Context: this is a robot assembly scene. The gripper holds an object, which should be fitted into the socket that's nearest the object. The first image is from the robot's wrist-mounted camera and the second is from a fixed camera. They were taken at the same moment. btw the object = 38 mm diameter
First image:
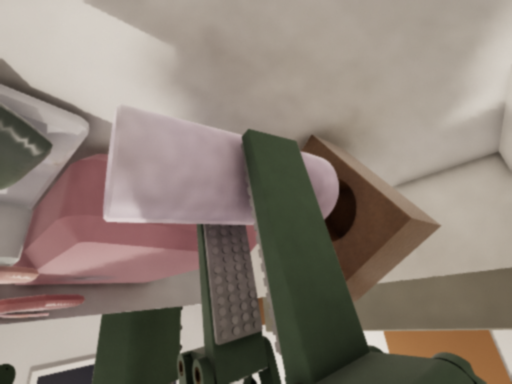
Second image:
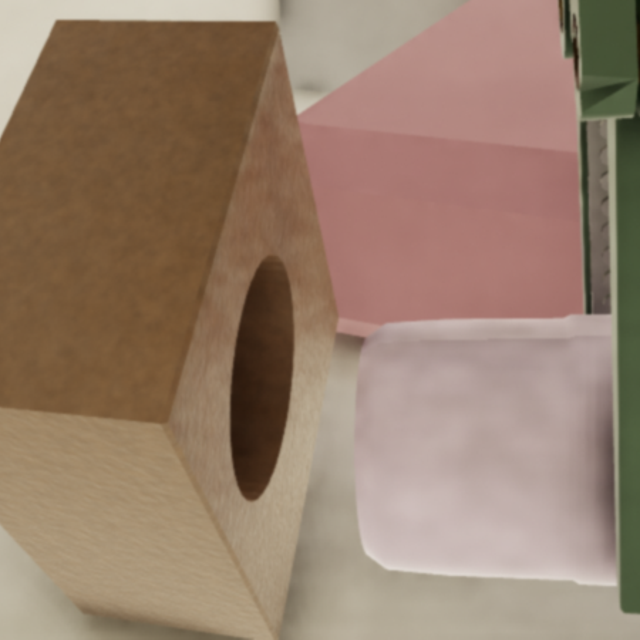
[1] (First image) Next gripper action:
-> Swing the object's rear end 4.8 deg toward the top of the picture, pivoting on its leading end. Shift the object 9 mm toward the bottom of the picture and 3 mm away from the viewer. Then push it straight in.
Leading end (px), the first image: (314, 190)
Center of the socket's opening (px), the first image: (326, 209)
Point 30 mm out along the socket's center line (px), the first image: (290, 201)
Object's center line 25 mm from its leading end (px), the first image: (278, 185)
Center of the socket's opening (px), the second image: (265, 376)
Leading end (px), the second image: (369, 443)
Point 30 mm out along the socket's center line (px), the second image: (455, 393)
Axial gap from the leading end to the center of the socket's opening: 18 mm
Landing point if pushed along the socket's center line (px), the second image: (255, 431)
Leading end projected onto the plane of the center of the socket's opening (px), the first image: (334, 196)
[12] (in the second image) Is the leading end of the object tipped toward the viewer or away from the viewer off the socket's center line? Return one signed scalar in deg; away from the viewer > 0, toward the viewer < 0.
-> -1.2
